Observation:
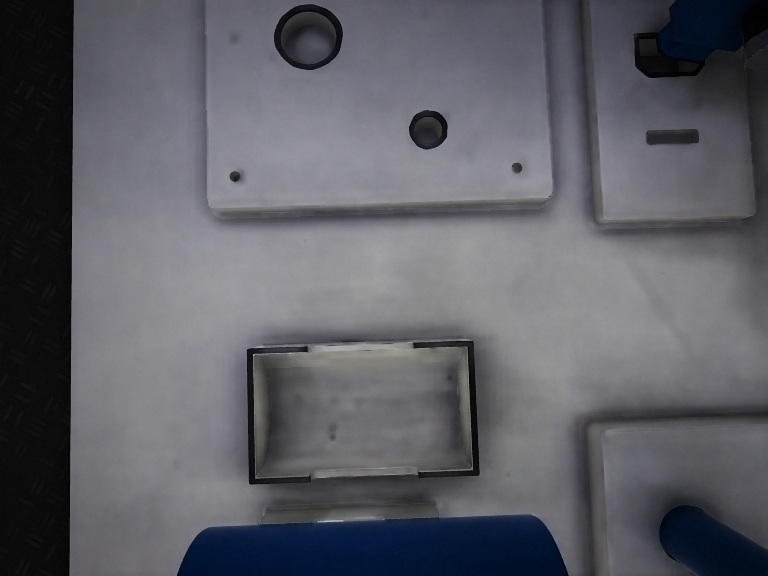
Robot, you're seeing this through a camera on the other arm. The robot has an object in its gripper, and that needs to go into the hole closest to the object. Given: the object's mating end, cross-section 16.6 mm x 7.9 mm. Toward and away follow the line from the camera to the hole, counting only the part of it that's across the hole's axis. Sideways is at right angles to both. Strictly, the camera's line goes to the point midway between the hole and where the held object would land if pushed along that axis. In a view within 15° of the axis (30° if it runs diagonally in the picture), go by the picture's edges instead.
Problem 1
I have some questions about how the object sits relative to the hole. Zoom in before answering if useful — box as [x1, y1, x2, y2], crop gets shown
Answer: [598, 0, 768, 170]
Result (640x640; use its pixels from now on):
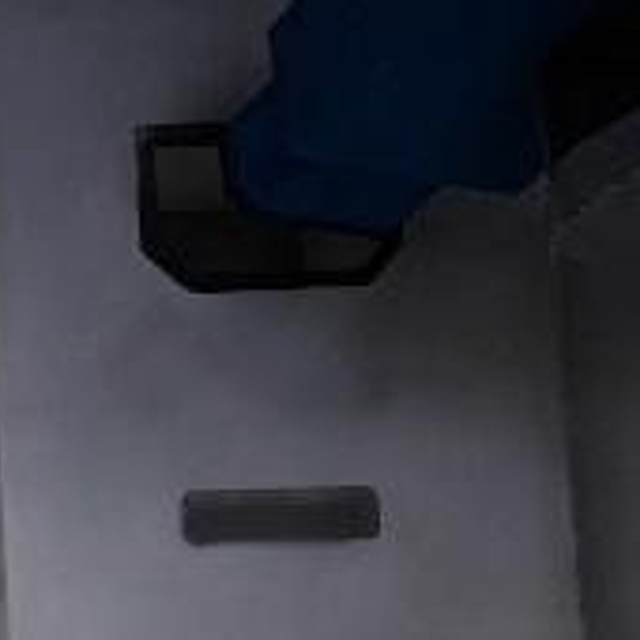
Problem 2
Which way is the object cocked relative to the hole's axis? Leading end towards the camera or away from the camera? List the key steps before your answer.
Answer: Leading end at [308, 189]
10 mm back along its center line: [403, 102]
If it were straight, that would be at [385, 120]
The difference has a component of 29.7 px away from the camera
At about 12.07 px/mm, that's 29.7 / 12.07 = 2.5 mm
Its back end leans asin(2.5 / 10) = 14° that way, so its leading end points towards the camera
=> Towards
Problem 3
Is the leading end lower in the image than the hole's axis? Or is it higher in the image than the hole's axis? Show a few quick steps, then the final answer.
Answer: Leading end at [308, 189], hole at [270, 205]
Gap along the axis ≈ 4.6 mm
Pushed straight in, it lands at [276, 218]
Its miss has a component of 13.6 px down in the image
Scale that way ≈ 11.55 px/mm
Offset = 13.6 / 11.55 = 1.2 mm
=> Lower
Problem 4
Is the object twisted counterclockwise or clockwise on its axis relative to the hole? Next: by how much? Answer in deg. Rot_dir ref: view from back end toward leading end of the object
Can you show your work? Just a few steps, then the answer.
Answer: Across its leading end, its midline runs from [302, 149] to [314, 229]
Matched to the hole, that would run from [299, 149] to [317, 230]
So it's rolled about 4° clockwise
=> Clockwise, 4°
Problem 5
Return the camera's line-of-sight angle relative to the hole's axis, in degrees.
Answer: 40°
